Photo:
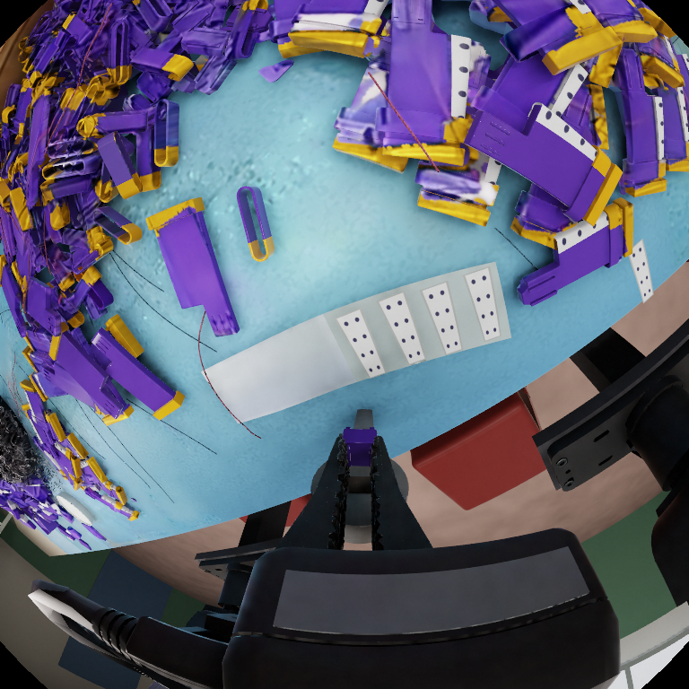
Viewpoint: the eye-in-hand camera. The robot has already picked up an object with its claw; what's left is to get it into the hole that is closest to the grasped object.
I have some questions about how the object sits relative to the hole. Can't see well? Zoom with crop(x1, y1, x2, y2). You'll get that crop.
crop(310, 380, 440, 510)
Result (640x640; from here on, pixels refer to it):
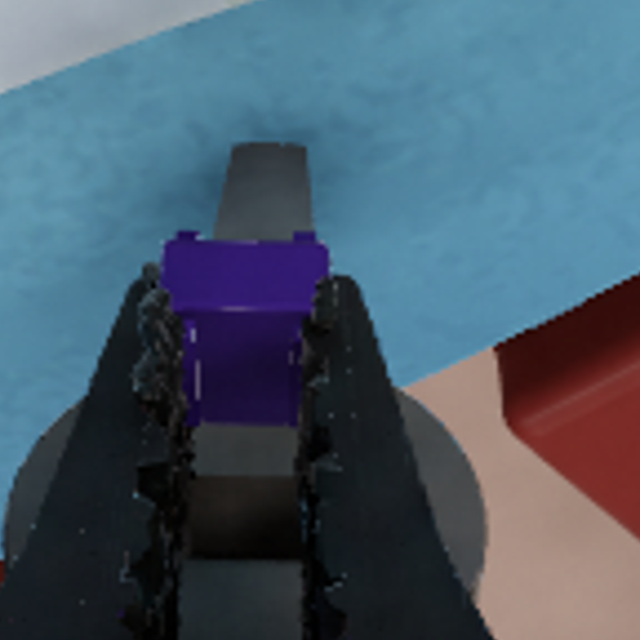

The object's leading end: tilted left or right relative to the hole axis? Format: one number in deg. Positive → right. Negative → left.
0

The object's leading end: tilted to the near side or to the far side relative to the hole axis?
Far side
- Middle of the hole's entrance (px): (244, 517)
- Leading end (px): (246, 394)
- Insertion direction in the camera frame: [0.05, 0.88, 0.47]
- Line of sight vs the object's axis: 25 deg
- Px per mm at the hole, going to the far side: 7.5
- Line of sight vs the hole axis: 36 deg
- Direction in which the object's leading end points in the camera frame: [0.05, 0.72, 0.69]
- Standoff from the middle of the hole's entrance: 20.8 mm
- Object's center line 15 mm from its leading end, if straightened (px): (243, 285)
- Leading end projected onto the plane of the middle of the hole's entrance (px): (249, 522)
